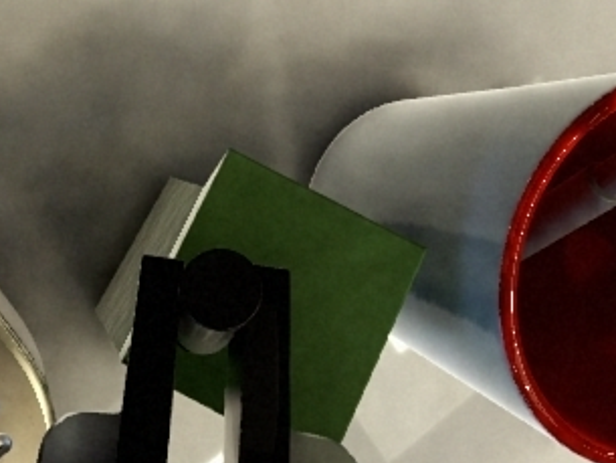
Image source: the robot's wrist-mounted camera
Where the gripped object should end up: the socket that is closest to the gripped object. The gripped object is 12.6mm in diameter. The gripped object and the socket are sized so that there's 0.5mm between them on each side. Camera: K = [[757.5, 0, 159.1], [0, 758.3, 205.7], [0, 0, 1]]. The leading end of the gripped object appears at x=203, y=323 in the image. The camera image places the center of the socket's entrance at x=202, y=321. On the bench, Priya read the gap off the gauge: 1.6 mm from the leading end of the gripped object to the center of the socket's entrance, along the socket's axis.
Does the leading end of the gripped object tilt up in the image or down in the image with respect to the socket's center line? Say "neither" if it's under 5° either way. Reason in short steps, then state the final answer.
Leading end at x=203, y=323
30 mm back along its center line: x=214, y=300
If it were straight, that would be at x=224, y=322
The difference has a component of 21.9 px up in the image
At about 6.12 px/mm, that's 21.9 / 6.12 = 3.6 mm
Its tail end leans asin(3.6 / 30) = 7° that way, so its leading end points down in the image
So: Down
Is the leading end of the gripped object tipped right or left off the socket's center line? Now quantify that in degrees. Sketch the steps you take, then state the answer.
Leading end at x=203, y=323
30 mm back along its center line: x=214, y=300
If it were straight, that would be at x=224, y=322
The difference has a component of 9.0 px left
At about 6.01 px/mm, that's 9.0 / 6.01 = 1.5 mm
Its tail end leans asin(1.5 / 30) = 3° that way, so its leading end points right
So: Right, 3°
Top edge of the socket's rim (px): x=201, y=288
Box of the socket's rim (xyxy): [169, 288, 234, 355]
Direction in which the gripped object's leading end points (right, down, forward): [-0.01, 0.27, 0.96]
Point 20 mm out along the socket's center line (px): x=214, y=321
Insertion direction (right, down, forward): [-0.06, 0.15, 0.99]
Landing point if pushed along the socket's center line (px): x=202, y=323
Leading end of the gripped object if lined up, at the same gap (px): x=203, y=321
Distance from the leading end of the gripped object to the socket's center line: 0.3 mm
